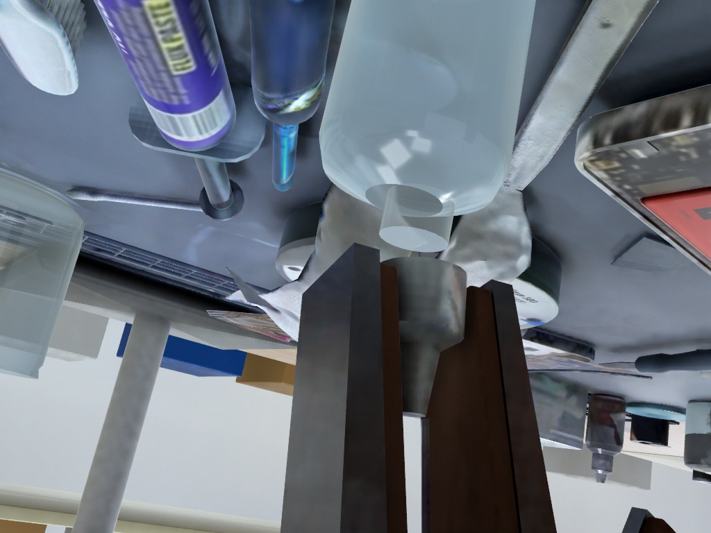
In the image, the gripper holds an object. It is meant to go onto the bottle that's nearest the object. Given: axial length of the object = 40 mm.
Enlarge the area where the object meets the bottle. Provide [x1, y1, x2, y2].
[240, 180, 580, 520]
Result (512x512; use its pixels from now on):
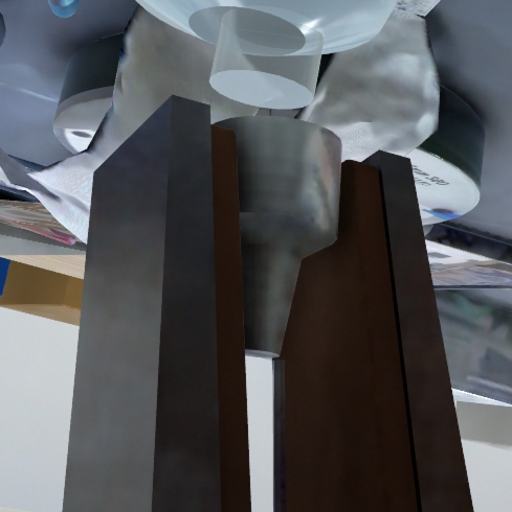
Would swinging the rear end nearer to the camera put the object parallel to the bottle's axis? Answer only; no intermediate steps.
no
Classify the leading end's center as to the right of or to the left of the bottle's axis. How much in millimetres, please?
right, 1.8 mm
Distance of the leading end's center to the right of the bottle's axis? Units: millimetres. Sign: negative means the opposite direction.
1.8
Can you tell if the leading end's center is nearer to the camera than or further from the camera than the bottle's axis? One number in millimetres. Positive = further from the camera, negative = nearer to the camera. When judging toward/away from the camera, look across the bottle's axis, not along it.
3.8
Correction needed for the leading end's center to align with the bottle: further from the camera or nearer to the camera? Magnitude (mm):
nearer, 3.8 mm
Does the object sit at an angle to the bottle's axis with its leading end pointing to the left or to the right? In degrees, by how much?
left, 5 degrees
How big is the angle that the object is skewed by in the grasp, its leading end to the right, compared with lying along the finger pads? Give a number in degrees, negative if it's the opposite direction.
1
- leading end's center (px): (272, 141)
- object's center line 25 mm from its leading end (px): (251, 414)
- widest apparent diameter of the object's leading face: 137 px
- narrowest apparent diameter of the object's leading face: 47 px
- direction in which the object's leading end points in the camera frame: [0.11, -0.93, 0.35]
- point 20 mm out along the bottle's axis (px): (222, 307)
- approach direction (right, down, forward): [0.19, -0.94, 0.28]
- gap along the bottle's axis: 3.4 mm
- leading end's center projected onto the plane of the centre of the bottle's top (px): (278, 107)
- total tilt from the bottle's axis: 6 degrees
